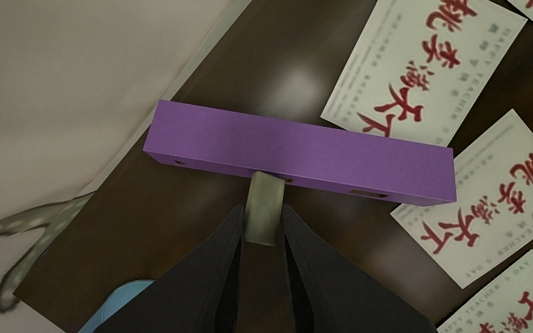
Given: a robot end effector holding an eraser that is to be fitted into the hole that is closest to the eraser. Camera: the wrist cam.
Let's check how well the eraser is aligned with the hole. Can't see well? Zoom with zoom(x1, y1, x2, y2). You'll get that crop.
zoom(220, 130, 340, 250)
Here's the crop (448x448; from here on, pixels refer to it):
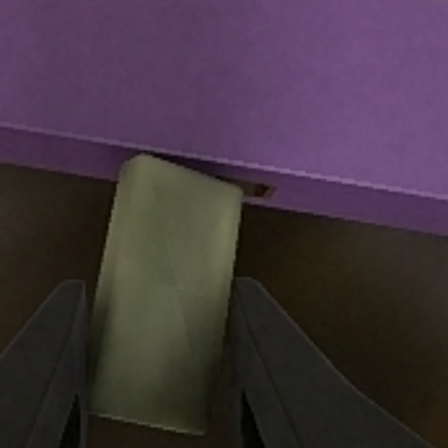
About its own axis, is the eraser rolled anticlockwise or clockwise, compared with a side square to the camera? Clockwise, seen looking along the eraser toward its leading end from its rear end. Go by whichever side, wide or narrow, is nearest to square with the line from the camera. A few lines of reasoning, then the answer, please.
Across its leading end, its midline runs from (129, 155) to (235, 191)
Square to the camera, that would run from (123, 163) to (244, 183)
So it's rolled about 26° clockwise
Final answer: Clockwise
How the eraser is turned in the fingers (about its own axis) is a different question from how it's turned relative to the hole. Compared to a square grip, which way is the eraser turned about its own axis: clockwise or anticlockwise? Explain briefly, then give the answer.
Across its leading end, its midline runs from (129, 155) to (235, 191)
Square in the fingers, that would run from (124, 164) to (244, 183)
So it's rolled about 27° clockwise
Final answer: Clockwise
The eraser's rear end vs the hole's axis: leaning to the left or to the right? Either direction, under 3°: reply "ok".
ok
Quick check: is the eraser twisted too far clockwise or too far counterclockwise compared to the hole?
clockwise
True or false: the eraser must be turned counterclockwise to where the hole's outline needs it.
True
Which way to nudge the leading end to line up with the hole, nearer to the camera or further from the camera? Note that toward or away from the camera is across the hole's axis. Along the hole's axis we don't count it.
Further
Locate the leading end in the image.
(183, 173)
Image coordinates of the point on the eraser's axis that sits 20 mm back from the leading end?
(161, 305)
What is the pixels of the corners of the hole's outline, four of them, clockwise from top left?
(141, 164), (270, 185), (261, 197), (141, 177)
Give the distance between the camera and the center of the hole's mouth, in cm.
13.5 cm
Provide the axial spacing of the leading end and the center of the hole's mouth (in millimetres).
1.4
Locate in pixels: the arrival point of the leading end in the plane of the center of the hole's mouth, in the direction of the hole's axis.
(185, 164)
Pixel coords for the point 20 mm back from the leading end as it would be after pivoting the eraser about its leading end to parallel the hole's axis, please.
(162, 307)
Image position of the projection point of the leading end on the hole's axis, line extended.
(202, 190)
